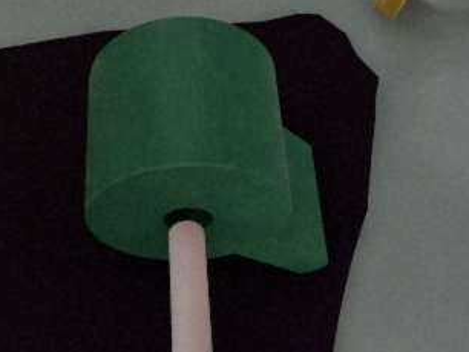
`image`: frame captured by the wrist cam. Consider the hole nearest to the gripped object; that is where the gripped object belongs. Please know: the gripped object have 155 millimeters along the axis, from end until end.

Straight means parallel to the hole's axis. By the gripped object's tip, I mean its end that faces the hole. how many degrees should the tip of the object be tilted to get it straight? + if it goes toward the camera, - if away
+7°
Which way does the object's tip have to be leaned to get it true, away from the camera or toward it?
Toward
